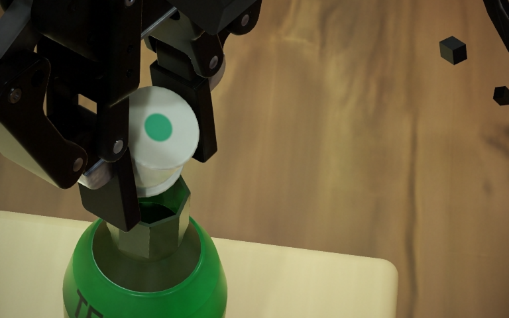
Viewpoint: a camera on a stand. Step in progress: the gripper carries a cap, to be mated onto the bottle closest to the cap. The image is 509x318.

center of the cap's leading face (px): (135, 148)
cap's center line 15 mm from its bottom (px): (149, 135)
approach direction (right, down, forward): [-0.06, 0.59, 0.80]
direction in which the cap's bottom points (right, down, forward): [-0.39, 0.29, 0.87]
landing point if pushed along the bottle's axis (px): (134, 168)
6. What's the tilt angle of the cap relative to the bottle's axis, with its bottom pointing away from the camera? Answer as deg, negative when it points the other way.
+18
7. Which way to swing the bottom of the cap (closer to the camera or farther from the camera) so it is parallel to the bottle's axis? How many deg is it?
18° closer
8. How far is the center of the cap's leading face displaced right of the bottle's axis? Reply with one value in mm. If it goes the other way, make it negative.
-5.0
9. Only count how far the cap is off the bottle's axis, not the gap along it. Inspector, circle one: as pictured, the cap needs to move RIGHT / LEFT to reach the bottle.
Right
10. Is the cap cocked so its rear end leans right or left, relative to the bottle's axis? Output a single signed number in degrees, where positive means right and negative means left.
+19
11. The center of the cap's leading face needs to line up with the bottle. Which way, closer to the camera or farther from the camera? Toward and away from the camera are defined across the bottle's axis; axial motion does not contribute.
closer
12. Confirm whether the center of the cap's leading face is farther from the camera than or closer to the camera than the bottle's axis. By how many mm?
10.1 mm farther
